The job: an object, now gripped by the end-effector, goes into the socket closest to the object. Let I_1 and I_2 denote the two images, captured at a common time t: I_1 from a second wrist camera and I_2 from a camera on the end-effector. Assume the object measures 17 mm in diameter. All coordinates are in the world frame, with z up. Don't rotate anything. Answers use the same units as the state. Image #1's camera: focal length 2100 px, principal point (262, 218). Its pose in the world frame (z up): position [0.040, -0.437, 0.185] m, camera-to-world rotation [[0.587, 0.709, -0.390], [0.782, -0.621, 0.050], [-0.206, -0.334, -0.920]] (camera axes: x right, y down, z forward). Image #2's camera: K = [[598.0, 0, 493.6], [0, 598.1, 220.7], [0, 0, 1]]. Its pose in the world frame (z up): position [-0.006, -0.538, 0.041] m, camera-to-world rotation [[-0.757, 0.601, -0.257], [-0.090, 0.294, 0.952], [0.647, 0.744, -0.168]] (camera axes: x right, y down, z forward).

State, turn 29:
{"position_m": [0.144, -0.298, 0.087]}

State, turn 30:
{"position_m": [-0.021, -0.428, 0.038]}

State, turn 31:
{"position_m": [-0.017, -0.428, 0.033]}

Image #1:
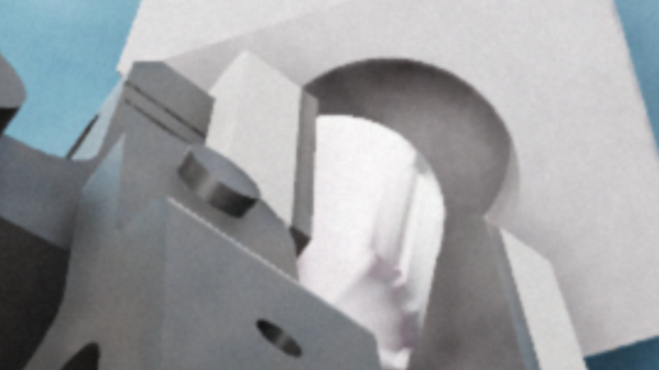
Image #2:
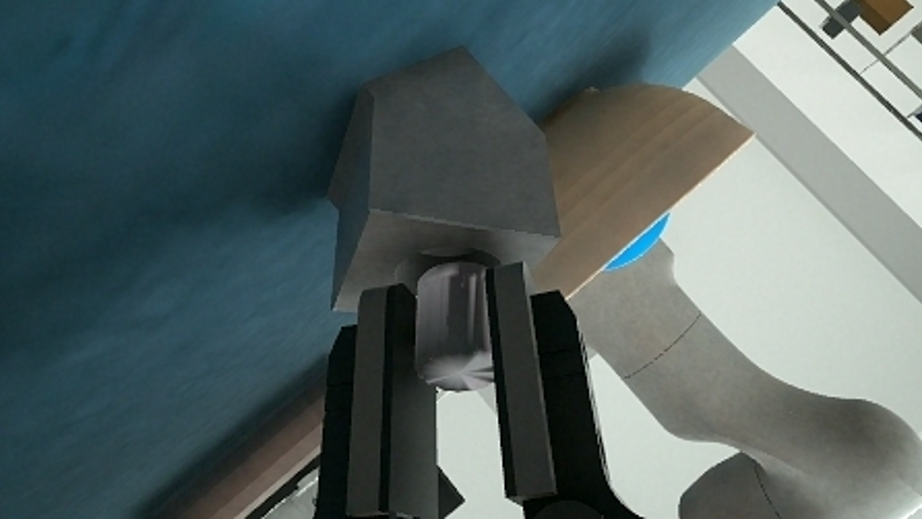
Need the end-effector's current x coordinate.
-0.017 m
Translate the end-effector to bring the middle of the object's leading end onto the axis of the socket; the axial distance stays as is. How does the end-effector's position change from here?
[0.002, 0.003, 0.000]
